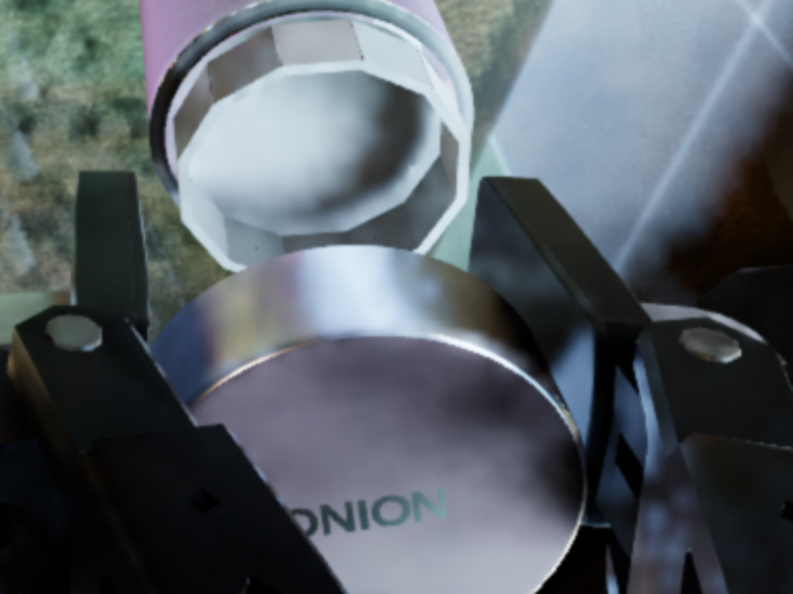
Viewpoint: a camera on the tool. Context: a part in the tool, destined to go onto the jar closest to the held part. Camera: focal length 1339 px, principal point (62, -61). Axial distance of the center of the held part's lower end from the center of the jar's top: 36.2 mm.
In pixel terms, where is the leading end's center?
(336, 415)
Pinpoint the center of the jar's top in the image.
(322, 181)
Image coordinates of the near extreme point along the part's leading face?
(296, 249)
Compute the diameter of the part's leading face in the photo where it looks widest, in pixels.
421
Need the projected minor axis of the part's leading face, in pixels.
319
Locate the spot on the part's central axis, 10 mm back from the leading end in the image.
(355, 490)
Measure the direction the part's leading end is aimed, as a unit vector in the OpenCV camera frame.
[0.00, -0.41, 0.91]
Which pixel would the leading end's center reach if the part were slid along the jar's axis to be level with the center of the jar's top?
(288, 187)
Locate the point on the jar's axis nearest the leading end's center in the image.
(378, 408)
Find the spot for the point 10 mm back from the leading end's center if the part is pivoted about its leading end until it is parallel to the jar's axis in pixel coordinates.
(353, 497)
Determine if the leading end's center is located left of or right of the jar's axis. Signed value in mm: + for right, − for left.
-4
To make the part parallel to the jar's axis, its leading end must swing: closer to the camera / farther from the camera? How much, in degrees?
5° closer
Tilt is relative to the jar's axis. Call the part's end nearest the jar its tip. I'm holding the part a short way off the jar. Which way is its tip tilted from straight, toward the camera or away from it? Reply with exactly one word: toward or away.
away
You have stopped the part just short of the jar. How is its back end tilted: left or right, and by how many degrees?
Right, 2°
